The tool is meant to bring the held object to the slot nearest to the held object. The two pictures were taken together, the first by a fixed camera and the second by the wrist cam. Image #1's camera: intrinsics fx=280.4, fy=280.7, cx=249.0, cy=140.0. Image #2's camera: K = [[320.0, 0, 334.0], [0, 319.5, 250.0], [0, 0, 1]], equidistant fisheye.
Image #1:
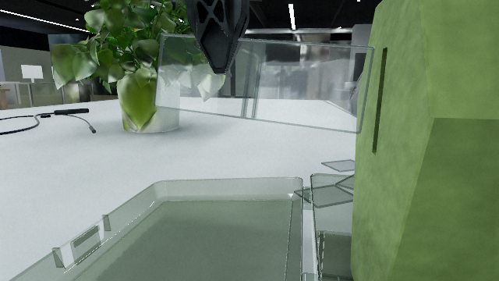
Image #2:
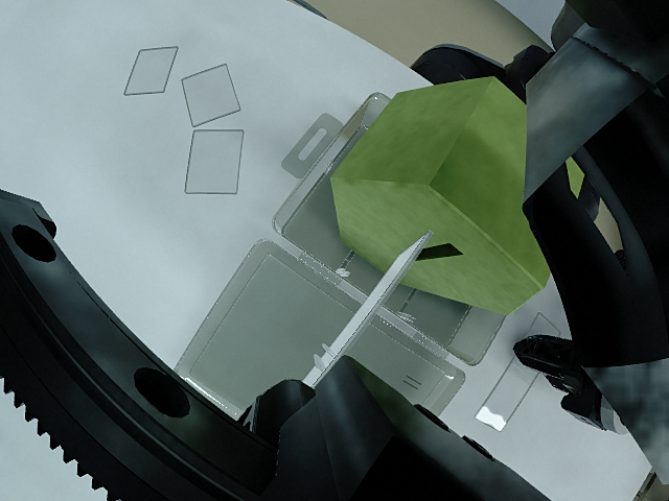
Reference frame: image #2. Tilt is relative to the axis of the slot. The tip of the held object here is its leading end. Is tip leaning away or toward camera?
away
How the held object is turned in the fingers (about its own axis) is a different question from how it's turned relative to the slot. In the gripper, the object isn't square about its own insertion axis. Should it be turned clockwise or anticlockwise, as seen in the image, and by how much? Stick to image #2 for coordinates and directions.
clockwise, 8°
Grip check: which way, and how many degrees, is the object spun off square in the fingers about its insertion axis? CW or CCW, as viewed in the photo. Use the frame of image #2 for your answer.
CCW 8°
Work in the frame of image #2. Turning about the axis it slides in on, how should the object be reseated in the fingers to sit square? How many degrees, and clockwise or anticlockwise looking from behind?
8 degrees clockwise
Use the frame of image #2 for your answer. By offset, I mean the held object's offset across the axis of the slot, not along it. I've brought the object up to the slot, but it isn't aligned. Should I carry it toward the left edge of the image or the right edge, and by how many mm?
The right edge, 7 mm
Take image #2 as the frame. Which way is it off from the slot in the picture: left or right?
Left
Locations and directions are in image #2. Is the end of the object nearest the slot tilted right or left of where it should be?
right
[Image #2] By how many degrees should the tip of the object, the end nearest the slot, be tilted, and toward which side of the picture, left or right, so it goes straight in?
3° to the left
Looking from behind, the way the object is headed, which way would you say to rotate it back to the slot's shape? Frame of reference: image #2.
Clockwise.
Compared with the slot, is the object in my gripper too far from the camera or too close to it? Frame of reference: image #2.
It's too close to the camera.
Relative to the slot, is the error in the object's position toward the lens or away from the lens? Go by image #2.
Toward the lens
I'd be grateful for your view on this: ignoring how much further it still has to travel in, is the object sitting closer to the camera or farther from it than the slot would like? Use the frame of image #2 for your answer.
closer
